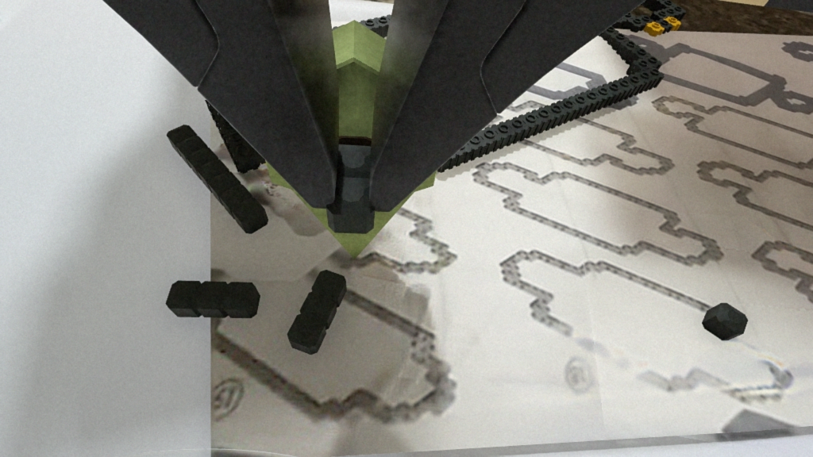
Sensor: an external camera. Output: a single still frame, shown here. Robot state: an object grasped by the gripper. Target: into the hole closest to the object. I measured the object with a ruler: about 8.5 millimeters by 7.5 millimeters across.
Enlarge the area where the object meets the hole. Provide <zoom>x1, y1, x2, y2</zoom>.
<zoom>260, 60, 470, 270</zoom>
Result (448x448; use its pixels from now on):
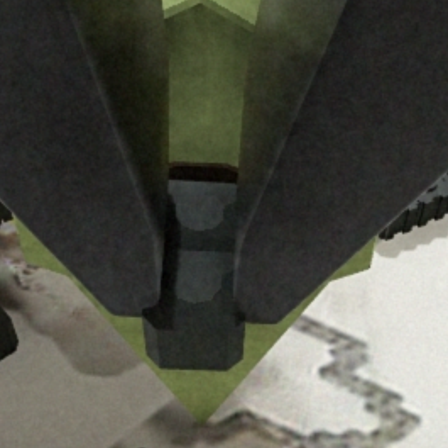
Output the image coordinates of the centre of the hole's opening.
[200, 196]
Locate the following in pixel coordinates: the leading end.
[202, 202]
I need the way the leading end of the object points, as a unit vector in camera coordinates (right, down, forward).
[-0.02, -0.87, 0.50]
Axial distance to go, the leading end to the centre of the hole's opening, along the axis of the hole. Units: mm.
8.0 mm
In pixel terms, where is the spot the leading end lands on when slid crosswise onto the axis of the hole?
[199, 254]
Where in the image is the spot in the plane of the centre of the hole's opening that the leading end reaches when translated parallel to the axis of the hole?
[203, 142]
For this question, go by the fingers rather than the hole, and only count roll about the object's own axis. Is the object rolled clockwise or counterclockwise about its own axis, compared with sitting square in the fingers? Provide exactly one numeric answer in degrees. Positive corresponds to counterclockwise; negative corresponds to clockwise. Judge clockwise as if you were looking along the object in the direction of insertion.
2
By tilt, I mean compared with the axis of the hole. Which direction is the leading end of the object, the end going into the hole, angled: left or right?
right
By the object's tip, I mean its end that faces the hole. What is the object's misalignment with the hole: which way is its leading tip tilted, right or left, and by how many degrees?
Right, 2 degrees
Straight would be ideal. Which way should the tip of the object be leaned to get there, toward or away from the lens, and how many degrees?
Away from the lens, 4°
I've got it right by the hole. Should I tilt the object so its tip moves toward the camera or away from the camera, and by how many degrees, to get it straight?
Tip away from the camera, 4°
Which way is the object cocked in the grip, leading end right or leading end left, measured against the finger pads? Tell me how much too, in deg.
0°
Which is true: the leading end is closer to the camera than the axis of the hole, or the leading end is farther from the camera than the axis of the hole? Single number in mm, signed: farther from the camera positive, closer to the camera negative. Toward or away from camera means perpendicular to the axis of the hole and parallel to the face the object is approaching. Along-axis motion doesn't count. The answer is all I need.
-7.4
